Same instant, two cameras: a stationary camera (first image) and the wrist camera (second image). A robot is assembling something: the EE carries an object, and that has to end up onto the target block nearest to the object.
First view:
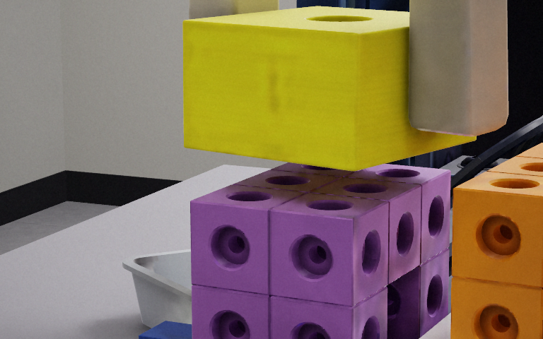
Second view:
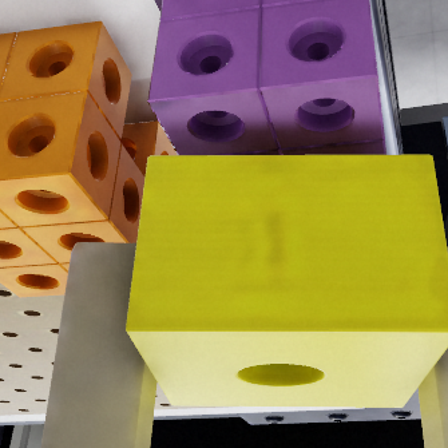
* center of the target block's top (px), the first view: [326, 184]
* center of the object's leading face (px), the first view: [332, 144]
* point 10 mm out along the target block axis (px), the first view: [326, 142]
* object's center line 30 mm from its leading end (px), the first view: [333, 18]
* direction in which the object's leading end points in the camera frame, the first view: [0.00, 0.98, 0.18]
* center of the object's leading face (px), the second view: [288, 220]
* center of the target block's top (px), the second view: [288, 174]
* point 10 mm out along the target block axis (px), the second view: [288, 218]
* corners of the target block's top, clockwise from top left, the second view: [144, 102], [378, 74], [396, 229], [227, 242]
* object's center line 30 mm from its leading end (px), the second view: [289, 375]
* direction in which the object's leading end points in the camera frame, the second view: [0.01, -0.82, 0.58]
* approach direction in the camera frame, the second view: [0.01, -0.81, 0.59]
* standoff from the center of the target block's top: 9.3 mm
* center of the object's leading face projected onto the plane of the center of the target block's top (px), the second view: [287, 180]
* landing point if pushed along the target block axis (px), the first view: [332, 182]

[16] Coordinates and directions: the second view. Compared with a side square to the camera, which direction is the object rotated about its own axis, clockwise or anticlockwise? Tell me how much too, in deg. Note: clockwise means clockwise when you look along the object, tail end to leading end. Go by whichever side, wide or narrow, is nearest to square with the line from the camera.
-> clockwise, 1°

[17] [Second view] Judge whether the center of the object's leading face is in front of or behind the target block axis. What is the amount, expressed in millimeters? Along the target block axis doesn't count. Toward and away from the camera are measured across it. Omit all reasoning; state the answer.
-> behind, 2.3 mm

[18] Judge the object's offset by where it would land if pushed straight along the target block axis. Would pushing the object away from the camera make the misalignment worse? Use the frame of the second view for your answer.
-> Yes

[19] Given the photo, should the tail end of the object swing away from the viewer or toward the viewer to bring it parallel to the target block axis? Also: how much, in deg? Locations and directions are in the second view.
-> toward, 1°

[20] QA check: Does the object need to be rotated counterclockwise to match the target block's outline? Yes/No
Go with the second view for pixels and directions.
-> Yes

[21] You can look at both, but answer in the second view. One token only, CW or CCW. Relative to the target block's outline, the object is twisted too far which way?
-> CW
